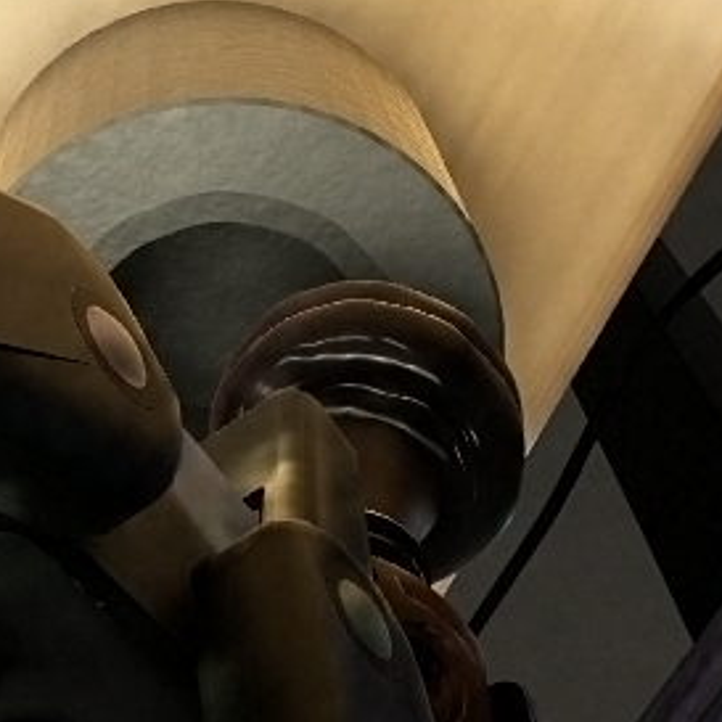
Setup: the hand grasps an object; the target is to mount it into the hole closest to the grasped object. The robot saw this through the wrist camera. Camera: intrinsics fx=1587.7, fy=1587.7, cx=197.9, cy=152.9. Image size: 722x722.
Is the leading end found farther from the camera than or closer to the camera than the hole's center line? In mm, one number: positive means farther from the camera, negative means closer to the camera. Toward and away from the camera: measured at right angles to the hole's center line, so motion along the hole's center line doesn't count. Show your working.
Leading end at [369, 414], hole at [224, 365]
Gap along the axis ≈ 8.9 mm
Pushed straight in, it lands at [357, 368]
Its miss has a component of 23.7 px farther from the camera
Scale that way ≈ 9.01 px/mm
Offset = 23.7 / 9.01 = 2.6 mm
Answer: +2.6
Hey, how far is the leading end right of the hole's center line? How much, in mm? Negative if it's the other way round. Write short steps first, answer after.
Leading end at [369, 414], hole at [224, 365]
Gap along the axis ≈ 8.9 mm
Pushed straight in, it lands at [357, 368]
Its miss has a component of 131.1 px right
Scale that way ≈ 10.18 px/mm
Offset = 131.1 / 10.18 = 12.9 mm
Answer: +12.9
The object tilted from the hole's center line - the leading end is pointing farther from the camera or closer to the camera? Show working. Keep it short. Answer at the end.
Leading end at [369, 414]
10 mm back along its center line: [362, 467]
If it were straight, that would be at [383, 472]
The difference has a component of 6.5 px closer to the camera
At about 9.86 px/mm, that's 6.5 / 9.86 = 0.7 mm
Its tail end leans asin(0.7 / 10) = 4° that way, so its leading end points farther from the camera
Answer: Farther
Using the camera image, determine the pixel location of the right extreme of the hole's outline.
[379, 341]
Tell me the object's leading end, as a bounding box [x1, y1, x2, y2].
[220, 275, 521, 544]
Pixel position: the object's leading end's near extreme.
[349, 275]
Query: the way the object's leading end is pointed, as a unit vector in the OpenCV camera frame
[0.15, -0.31, 0.94]
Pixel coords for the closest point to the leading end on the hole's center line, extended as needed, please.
[228, 411]
